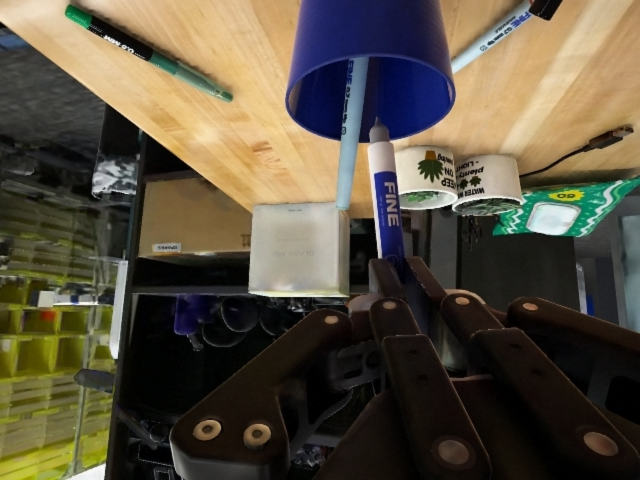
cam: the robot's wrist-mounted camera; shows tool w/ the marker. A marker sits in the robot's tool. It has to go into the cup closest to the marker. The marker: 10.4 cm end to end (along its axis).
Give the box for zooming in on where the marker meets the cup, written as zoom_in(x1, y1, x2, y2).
zoom_in(190, 0, 540, 350)
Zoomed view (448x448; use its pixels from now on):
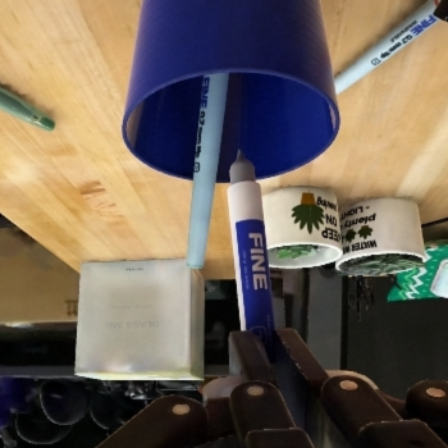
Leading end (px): (239, 149)
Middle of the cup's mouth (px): (228, 137)
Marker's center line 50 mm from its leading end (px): (253, 285)
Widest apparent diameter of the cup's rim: 210 px
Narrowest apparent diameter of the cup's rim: 108 px
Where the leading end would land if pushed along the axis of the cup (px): (239, 119)

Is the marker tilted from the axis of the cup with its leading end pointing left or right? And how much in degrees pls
Left, 5 deg

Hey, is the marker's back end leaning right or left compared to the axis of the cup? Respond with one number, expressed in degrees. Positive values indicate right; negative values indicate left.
5

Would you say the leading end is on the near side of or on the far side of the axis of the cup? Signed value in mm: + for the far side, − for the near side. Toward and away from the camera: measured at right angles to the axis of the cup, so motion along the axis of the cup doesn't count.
-12.2

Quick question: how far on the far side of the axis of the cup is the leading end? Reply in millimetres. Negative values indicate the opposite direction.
-12.2

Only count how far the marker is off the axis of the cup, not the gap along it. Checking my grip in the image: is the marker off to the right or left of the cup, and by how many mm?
Right, 4.3 mm
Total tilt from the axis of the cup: 5 deg
